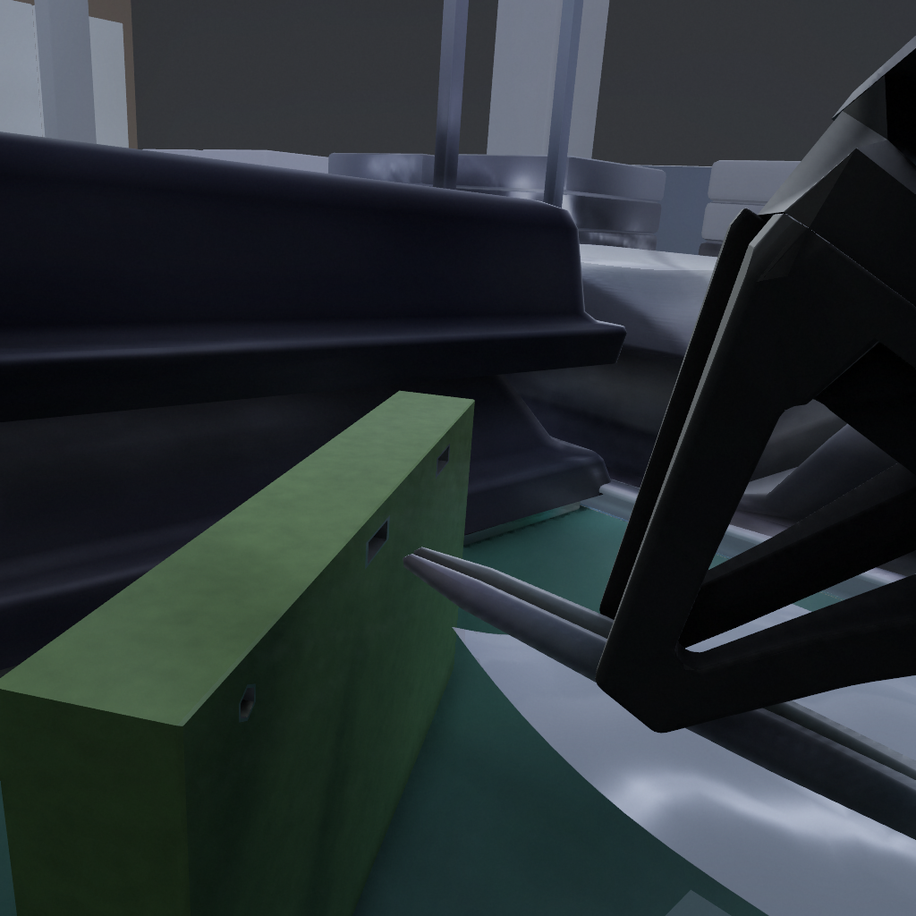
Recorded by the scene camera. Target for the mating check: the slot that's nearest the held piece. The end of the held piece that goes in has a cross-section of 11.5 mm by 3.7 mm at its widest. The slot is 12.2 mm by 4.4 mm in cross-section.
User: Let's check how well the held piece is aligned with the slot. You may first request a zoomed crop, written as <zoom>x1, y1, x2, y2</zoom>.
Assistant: <zoom>330, 380, 730, 780</zoom>
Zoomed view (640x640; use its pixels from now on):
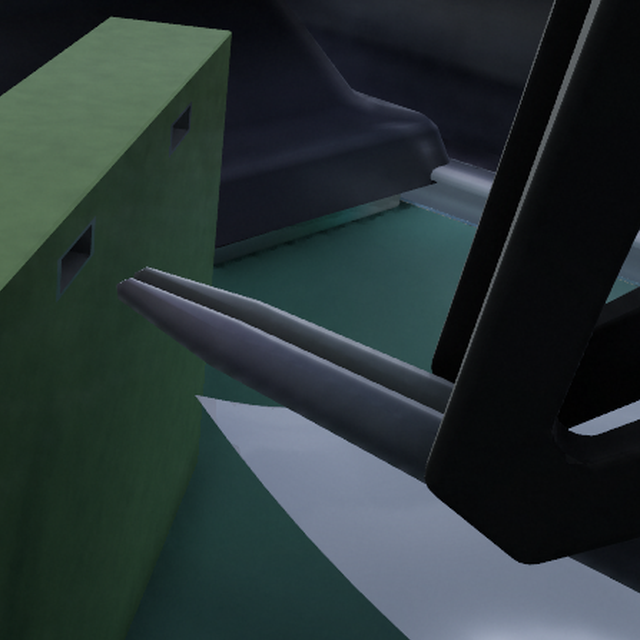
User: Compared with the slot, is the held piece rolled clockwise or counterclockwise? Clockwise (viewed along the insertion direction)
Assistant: Clockwise
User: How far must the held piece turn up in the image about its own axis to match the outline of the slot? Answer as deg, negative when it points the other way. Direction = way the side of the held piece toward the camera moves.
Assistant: -6
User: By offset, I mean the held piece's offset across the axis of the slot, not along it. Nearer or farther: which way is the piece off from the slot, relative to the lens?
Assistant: Nearer
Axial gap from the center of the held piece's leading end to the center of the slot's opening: 7.1 mm
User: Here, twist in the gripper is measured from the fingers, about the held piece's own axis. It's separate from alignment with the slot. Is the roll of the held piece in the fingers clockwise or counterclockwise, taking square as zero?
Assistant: Clockwise
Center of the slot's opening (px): [76, 257]
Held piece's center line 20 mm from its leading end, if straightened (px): [290, 304]
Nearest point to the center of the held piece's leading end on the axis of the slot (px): [132, 266]
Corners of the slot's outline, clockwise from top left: [92, 223], [90, 255], [60, 294], [61, 259]
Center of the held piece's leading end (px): [123, 278]
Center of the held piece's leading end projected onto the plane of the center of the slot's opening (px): [66, 269]
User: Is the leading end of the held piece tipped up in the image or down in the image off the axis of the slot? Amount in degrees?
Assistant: 16° up
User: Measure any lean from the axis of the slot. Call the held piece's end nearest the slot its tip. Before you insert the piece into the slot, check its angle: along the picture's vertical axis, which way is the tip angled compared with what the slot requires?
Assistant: Up
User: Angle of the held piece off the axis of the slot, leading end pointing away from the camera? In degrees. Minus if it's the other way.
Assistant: -3
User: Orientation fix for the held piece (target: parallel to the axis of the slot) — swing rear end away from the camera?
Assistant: No
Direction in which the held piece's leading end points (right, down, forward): [-0.90, -0.41, 0.15]
